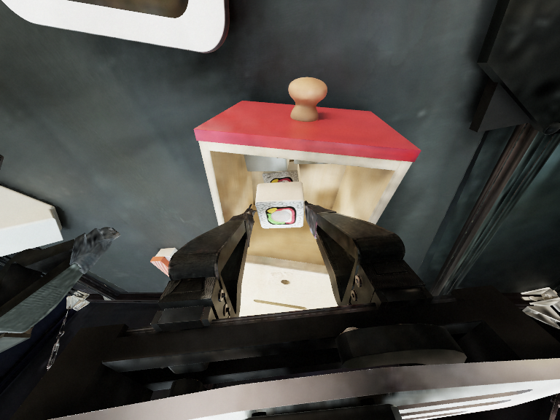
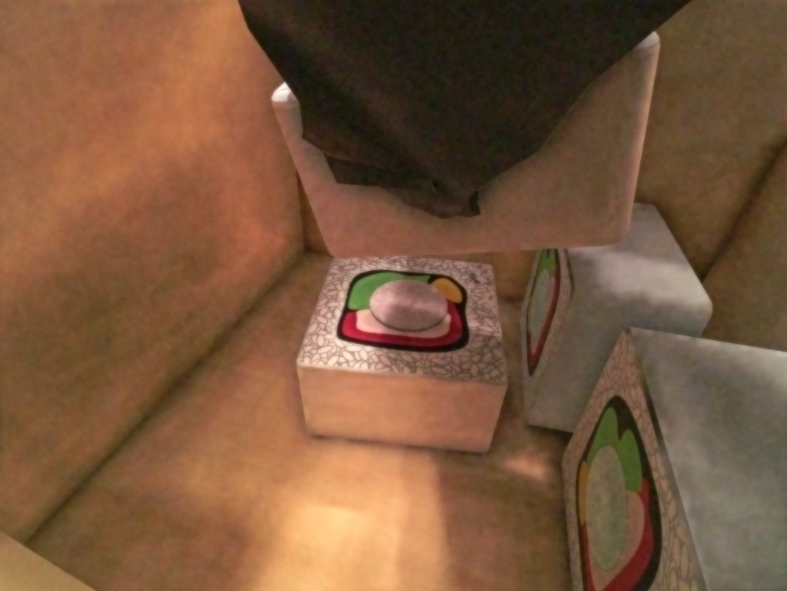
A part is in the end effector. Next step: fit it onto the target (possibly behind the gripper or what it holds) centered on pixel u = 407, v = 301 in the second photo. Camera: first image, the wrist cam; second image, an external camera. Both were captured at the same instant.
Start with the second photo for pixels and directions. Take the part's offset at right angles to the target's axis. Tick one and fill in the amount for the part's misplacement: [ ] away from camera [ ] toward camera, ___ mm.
Toward camera, 3 mm

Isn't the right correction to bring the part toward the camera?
No

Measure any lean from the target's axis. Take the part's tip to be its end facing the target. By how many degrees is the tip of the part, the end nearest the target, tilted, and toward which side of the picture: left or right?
14° to the right

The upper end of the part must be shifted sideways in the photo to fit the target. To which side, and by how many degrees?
Right, 14°

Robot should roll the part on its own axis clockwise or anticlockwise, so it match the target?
anticlockwise

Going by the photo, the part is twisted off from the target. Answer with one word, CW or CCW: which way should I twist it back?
CCW

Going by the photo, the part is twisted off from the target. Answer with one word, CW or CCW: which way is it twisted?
CW

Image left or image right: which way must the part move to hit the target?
Image left

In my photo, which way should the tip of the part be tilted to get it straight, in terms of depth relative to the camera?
Toward the camera

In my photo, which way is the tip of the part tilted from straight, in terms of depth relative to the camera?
Away from the camera

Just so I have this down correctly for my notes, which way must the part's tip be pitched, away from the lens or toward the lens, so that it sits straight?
Toward
